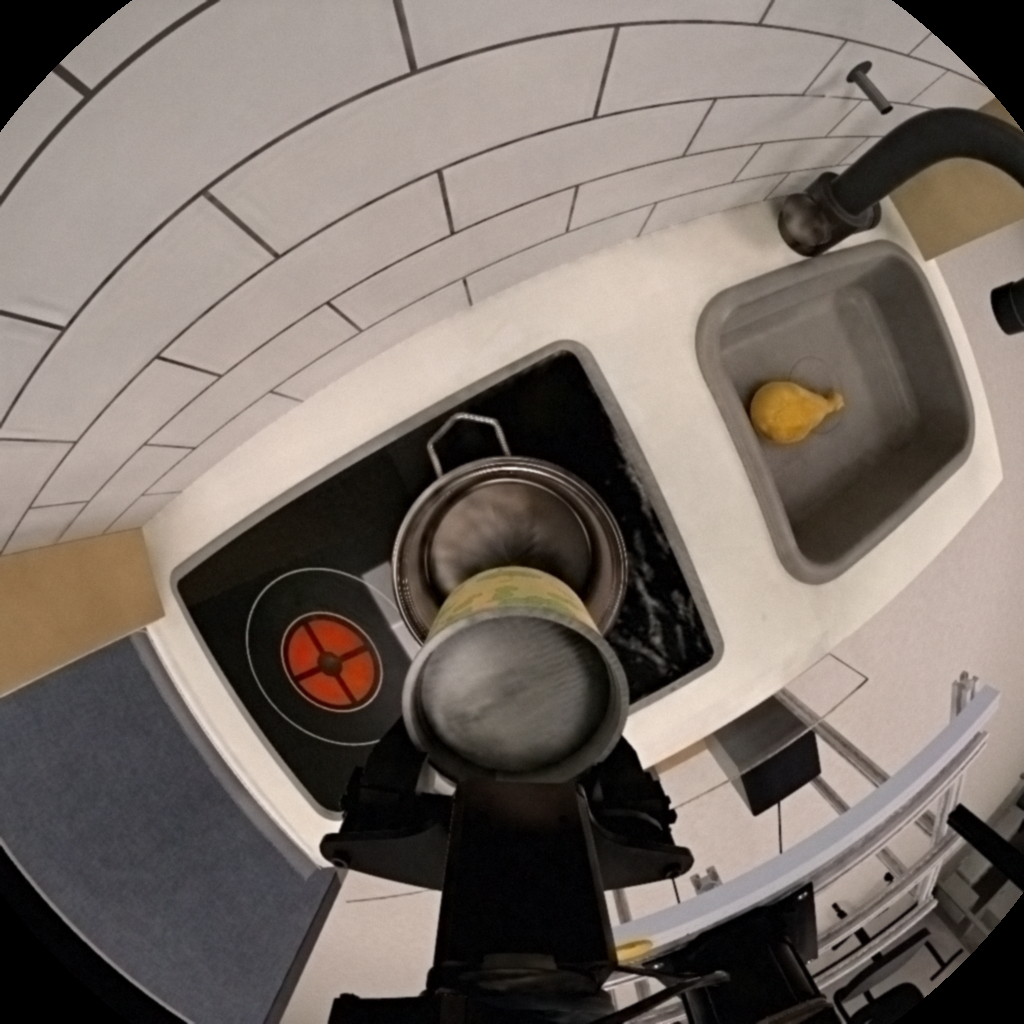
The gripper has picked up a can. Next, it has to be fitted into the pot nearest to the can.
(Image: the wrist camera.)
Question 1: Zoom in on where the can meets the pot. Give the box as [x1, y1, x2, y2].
[140, 260, 720, 840]
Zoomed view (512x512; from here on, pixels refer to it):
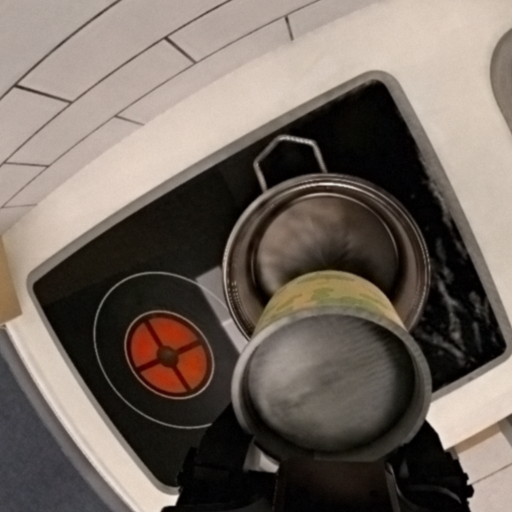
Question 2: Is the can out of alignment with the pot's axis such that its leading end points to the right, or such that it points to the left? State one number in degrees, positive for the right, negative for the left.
-0.5
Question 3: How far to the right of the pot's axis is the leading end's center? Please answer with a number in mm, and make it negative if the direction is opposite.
0.9
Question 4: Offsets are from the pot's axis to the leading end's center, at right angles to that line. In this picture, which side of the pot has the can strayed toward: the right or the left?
It has strayed toward the right.
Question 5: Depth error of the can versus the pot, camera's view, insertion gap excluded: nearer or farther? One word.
farther
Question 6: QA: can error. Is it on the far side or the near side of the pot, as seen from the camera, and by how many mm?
Far side, 25.3 mm
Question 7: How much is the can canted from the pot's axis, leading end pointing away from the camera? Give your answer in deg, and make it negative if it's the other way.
0.5
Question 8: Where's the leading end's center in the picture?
(329, 339)
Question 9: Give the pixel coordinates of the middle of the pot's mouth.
(326, 281)
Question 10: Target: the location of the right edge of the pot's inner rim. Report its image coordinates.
(425, 278)
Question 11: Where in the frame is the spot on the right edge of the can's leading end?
(399, 336)
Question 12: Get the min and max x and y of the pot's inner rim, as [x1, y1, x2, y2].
[229, 180, 424, 370]
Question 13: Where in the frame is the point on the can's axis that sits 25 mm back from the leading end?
(330, 362)
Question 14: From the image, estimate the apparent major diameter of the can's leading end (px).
141 px
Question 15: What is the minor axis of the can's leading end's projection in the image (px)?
128 px
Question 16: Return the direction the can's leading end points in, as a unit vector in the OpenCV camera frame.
[-0.01, -0.09, 1.00]
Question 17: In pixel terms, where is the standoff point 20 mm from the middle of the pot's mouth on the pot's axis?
(326, 292)
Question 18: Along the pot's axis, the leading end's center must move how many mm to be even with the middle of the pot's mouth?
Can't tell exactly when looking along the axis: about 0 to 16 mm. A side view would help.
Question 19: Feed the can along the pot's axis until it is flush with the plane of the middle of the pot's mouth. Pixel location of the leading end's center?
(329, 331)
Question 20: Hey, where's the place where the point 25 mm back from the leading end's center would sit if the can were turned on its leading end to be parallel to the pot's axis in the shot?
(329, 363)
